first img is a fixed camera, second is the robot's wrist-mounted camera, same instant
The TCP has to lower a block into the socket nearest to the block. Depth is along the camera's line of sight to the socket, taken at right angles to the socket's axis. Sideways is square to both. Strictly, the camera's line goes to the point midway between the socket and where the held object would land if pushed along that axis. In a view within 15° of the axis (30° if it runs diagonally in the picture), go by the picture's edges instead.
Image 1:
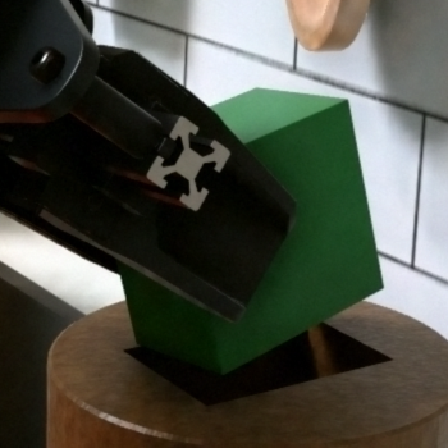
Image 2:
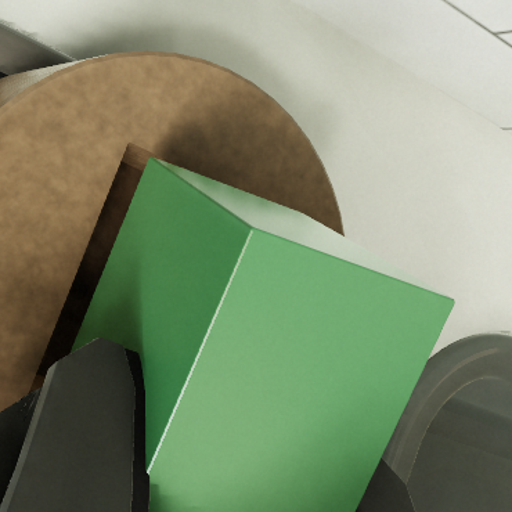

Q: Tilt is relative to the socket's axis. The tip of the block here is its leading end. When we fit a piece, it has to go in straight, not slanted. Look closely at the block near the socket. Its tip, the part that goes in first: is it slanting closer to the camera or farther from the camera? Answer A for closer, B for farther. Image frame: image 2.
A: B
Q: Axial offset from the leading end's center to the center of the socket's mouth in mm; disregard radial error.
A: 7.4 mm
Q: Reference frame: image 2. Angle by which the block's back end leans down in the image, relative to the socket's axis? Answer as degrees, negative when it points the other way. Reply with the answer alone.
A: 13
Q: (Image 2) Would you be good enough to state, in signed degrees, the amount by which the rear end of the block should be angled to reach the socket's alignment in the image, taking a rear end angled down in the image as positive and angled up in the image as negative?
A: -13°
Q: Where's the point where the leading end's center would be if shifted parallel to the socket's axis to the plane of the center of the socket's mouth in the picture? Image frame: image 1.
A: [259, 354]
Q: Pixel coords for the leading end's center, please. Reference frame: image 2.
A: [178, 304]
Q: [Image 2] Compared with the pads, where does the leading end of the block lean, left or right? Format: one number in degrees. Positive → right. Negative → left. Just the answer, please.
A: 0
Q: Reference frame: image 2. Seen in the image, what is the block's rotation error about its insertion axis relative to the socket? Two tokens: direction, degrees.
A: anticlockwise 4
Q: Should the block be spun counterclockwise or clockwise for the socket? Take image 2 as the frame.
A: Clockwise
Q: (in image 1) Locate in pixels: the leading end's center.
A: [261, 316]
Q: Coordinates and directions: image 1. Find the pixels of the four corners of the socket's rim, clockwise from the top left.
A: [122, 350], [302, 311], [394, 359], [207, 406]
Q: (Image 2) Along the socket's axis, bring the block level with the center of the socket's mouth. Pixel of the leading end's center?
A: [156, 295]
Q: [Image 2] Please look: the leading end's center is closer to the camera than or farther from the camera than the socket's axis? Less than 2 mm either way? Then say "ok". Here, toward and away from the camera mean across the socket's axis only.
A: ok
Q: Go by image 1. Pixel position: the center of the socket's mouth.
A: [258, 355]
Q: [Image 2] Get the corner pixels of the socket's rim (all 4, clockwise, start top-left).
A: [128, 141], [271, 210], [182, 443], [27, 396]
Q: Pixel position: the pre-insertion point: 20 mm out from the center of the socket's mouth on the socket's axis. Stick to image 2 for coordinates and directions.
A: [224, 326]
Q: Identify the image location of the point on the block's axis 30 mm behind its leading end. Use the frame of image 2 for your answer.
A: [259, 400]
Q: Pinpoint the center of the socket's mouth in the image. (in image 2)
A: [156, 297]
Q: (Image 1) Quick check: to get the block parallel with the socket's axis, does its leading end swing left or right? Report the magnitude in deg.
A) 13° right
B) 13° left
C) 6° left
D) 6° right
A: B
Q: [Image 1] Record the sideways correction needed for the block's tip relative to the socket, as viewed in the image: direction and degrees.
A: Left, 13°
